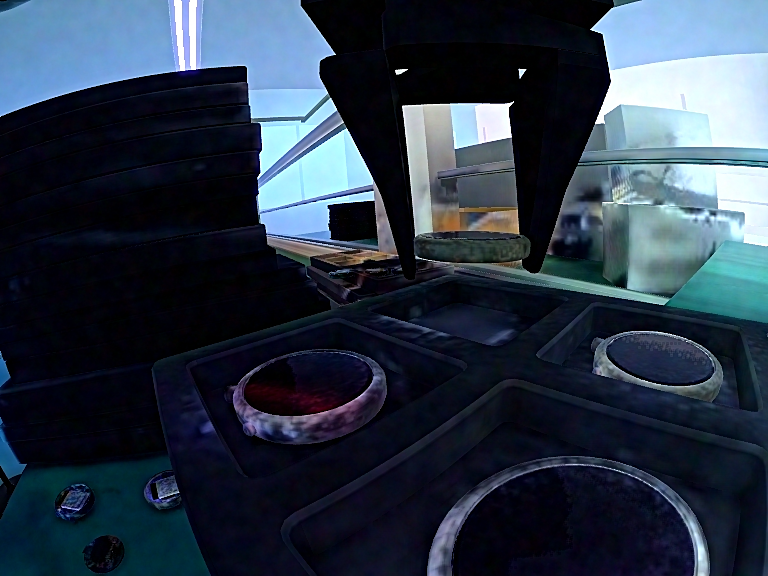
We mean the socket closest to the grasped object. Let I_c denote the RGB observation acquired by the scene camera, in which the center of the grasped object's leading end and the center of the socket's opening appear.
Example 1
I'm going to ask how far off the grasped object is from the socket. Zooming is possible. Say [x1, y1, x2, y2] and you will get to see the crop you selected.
[250, 90, 670, 510]
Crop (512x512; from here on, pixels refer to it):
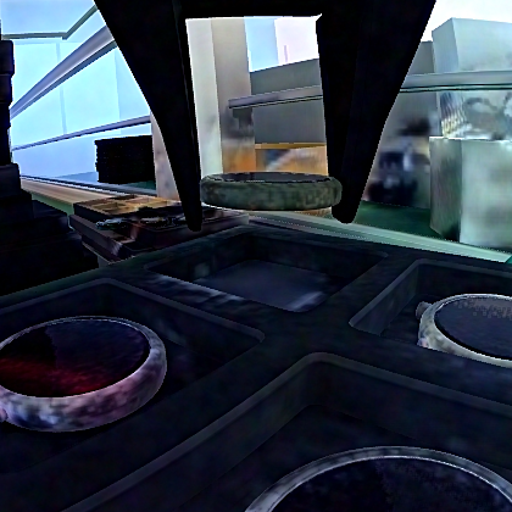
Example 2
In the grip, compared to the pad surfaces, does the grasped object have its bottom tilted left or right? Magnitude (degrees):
1° left
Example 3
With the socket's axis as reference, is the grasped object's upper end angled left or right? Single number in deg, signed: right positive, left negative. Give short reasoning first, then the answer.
Bottom at (269, 202)
10 mm back along its center line: (269, 171)
If it were straight, that would be at (268, 171)
The difference has a component of 1.3 px right
At about 3.17 px/mm, that's 1.3 / 3.17 = 0.4 mm
Its upper end leans asin(0.4 / 10) = 2° that way, so its bottom points left
Answer: 2
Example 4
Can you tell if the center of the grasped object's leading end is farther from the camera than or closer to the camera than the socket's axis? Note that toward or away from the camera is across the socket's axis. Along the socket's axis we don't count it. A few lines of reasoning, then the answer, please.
Bottom at (269, 202), socket at (268, 260)
Gap along the axis ≈ 20.6 mm
Pushed straight in, it lands at (271, 265)
Its miss has a component of 4.7 px closer to the camera
Scale that way ≈ 0.9 px/mm
Offset = 4.7 / 0.9 = 5.2 mm
Answer: closer
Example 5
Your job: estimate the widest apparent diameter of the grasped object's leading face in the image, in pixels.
140
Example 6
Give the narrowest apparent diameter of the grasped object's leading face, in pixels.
21
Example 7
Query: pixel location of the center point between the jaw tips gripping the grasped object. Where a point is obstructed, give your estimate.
(271, 223)
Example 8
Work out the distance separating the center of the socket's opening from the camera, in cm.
14.3 cm
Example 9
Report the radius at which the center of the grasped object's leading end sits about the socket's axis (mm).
5.3
